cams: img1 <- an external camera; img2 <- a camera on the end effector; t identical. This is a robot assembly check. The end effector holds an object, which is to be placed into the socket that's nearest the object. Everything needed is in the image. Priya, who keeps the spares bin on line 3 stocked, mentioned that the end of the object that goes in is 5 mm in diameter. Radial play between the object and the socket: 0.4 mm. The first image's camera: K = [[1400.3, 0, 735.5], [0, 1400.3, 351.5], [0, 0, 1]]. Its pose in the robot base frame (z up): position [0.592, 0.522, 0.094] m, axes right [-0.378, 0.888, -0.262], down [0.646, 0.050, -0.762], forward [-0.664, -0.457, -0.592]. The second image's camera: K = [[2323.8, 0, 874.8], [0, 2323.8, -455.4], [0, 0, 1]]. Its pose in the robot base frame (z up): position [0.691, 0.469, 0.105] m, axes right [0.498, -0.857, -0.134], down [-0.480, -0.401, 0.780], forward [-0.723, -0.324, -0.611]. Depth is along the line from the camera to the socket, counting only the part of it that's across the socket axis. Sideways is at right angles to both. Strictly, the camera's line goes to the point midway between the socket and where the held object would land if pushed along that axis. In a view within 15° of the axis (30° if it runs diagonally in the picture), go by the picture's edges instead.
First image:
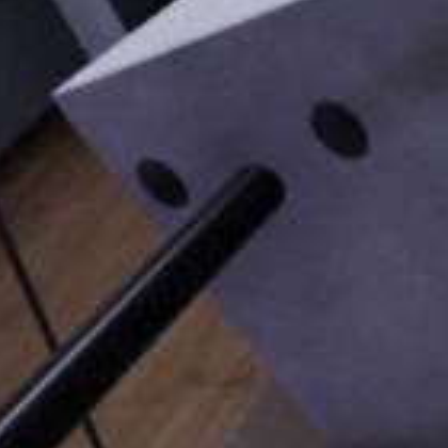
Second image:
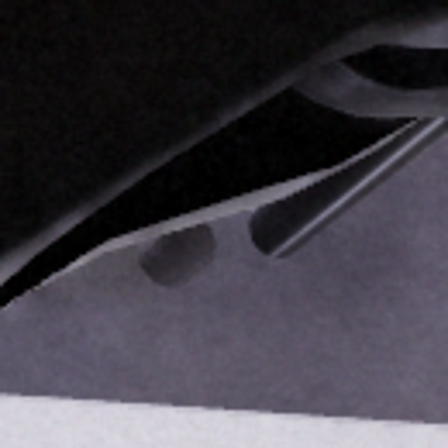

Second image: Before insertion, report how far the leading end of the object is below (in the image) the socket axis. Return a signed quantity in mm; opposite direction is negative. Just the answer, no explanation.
-0.9
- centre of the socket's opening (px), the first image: [338, 130]
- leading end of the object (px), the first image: [268, 178]
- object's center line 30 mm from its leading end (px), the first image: [22, 434]
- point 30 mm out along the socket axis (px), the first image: [101, 357]
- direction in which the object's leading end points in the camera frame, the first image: [0.40, -0.70, 0.59]
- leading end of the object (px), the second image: [273, 232]
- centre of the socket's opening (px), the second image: [177, 248]
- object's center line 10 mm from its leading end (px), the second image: [326, 187]
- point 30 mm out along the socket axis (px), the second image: [304, 130]
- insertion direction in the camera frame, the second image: [-0.50, 0.48, 0.72]
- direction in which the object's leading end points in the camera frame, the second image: [-0.55, 0.52, 0.66]
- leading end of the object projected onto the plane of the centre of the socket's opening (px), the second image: [254, 248]
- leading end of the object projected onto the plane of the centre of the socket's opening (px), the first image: [299, 149]
